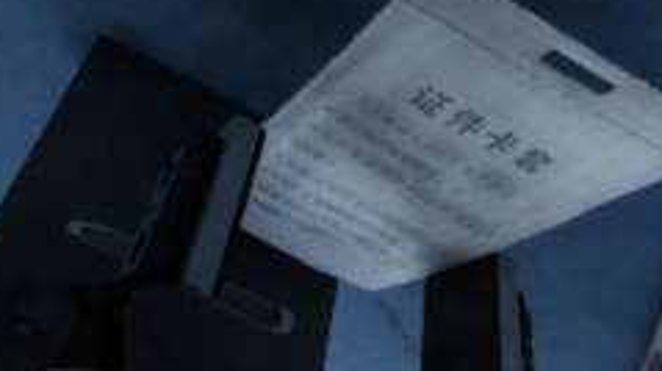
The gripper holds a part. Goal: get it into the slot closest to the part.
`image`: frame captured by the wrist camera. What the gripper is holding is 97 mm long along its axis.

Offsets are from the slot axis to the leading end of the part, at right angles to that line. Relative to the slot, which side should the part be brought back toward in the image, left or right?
Left
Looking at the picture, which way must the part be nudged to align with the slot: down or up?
Down
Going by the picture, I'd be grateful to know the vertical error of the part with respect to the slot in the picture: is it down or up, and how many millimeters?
Up, 4.8 mm
